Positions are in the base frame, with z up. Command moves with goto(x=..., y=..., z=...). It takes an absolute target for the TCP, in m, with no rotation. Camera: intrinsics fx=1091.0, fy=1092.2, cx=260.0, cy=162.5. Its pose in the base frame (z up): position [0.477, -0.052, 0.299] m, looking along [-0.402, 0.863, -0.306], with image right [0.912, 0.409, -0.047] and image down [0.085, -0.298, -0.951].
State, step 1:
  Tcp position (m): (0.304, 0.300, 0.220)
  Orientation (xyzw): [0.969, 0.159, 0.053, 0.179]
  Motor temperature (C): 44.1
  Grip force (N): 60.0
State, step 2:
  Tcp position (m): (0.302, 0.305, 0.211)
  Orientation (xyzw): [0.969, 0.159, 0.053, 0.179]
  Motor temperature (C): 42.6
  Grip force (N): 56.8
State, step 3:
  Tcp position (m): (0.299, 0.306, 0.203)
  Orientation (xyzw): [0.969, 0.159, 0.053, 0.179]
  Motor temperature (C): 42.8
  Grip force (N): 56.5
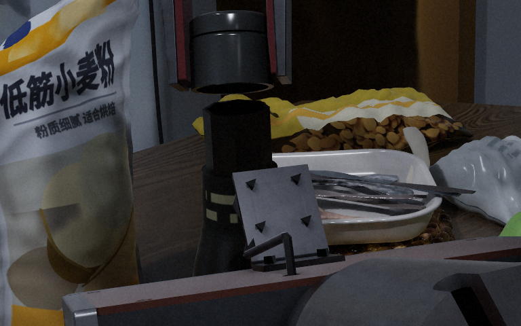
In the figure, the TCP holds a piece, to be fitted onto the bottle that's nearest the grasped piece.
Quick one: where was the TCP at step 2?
(0.302, 0.305, 0.211)

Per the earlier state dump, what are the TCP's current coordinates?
(0.299, 0.306, 0.203)
